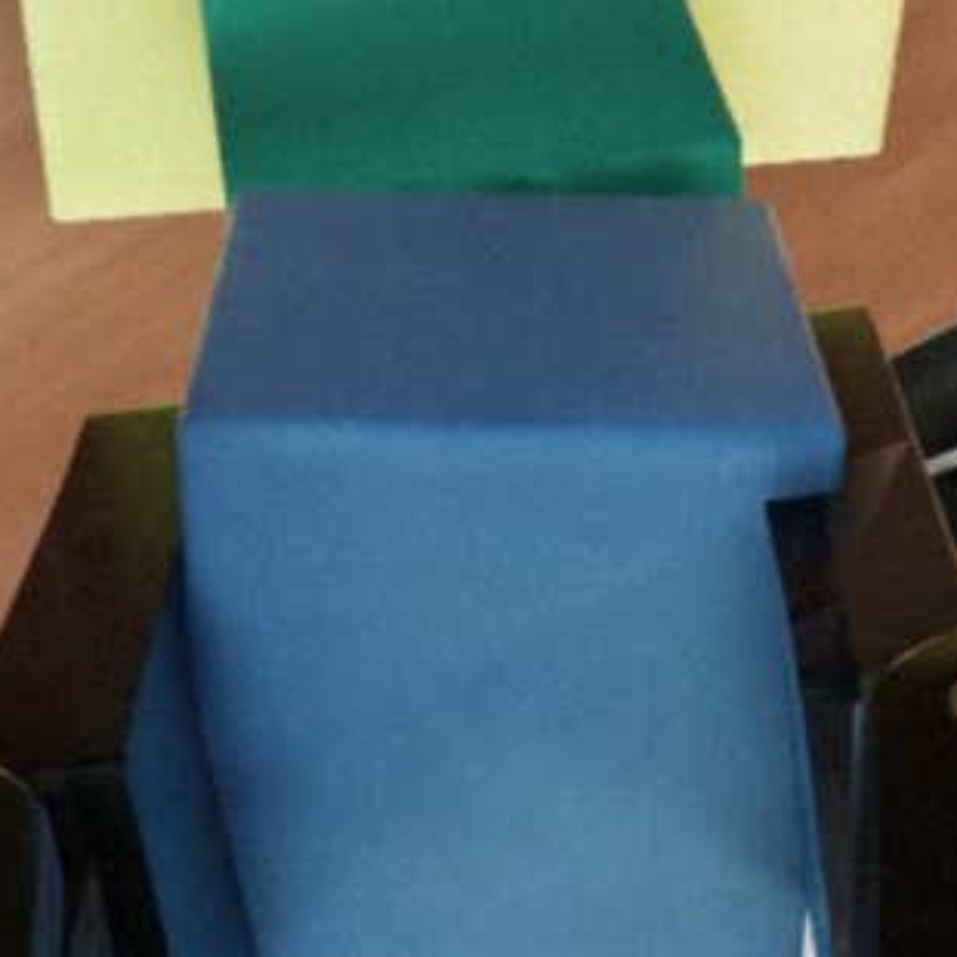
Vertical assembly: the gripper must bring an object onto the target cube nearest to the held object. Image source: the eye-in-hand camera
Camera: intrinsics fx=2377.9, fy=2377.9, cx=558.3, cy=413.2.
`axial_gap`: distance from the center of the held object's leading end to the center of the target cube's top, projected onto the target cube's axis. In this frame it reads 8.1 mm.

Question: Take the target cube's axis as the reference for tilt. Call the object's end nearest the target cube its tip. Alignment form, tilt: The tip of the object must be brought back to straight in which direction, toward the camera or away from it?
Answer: The tip must be brought back 19° toward the camera.
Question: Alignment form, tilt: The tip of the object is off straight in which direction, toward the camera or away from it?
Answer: The tip is off straight by 19° away from the camera.
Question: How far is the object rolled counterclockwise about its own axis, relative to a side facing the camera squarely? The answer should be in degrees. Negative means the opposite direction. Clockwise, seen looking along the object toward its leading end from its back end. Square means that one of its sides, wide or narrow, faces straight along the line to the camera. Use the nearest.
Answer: -2
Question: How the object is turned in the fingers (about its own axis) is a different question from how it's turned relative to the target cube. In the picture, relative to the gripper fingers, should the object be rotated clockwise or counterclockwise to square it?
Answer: It should be rotated counterclockwise.
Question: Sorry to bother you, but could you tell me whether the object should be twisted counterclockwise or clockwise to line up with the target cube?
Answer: Counterclockwise
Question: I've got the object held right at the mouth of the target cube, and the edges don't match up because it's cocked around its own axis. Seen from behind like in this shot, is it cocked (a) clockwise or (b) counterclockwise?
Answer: a
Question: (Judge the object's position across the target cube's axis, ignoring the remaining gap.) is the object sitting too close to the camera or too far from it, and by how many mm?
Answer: too close to the camera, 2.3 mm
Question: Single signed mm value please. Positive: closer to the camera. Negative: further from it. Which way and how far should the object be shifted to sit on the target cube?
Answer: -2.3
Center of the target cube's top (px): (507, 368)
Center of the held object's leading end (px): (500, 439)
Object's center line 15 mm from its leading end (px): (503, 570)
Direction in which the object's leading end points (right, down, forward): [-0.03, -0.43, 0.90]
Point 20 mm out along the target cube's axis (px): (569, 615)
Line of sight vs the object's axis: 26°
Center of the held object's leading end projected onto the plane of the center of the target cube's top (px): (478, 345)
